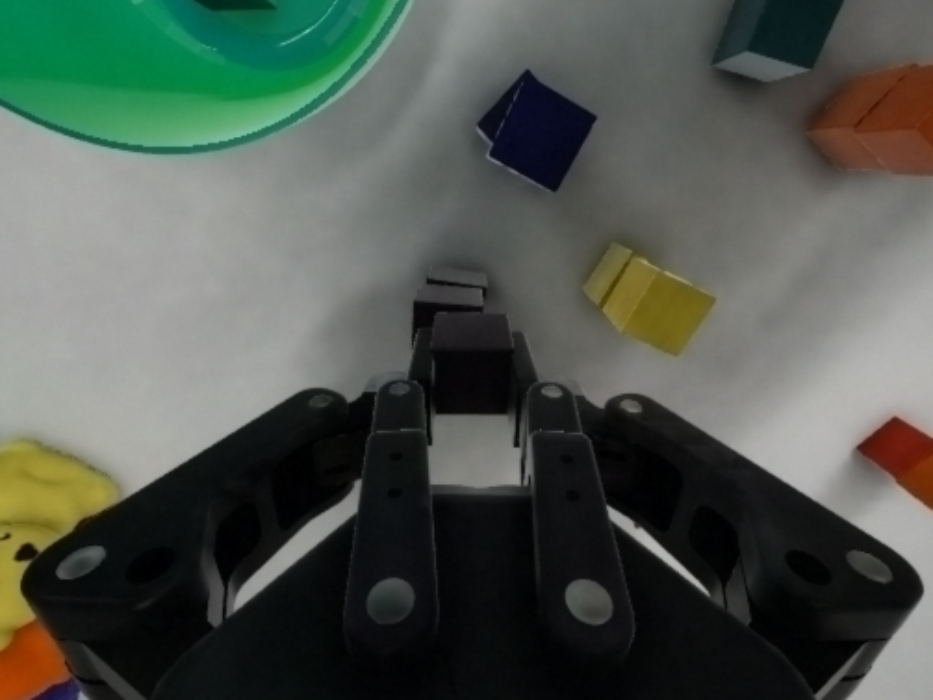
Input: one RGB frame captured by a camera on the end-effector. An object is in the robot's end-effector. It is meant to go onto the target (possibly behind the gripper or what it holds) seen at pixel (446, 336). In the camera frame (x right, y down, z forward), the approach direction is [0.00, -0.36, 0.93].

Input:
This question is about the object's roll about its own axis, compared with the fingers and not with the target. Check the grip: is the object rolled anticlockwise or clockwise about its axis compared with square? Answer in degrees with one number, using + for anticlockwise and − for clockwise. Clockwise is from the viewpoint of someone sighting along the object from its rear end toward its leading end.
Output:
1
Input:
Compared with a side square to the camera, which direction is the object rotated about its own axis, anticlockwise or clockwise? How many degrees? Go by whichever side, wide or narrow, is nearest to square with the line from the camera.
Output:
2° clockwise
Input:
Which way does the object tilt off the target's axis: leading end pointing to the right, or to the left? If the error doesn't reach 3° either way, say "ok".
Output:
ok
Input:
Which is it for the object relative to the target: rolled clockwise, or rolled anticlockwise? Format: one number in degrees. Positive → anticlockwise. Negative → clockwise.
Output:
4
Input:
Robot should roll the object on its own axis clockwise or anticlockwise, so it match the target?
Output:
clockwise
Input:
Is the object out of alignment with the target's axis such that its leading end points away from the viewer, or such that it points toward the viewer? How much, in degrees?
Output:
7° toward
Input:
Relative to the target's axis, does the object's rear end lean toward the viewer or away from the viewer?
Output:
away
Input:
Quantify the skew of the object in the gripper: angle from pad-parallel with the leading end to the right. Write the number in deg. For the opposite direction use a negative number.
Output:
0
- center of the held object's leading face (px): (470, 343)
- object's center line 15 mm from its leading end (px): (471, 365)
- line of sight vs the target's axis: 22°
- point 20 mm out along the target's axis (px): (442, 359)
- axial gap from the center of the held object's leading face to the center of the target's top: 3.4 mm
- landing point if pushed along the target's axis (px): (470, 339)
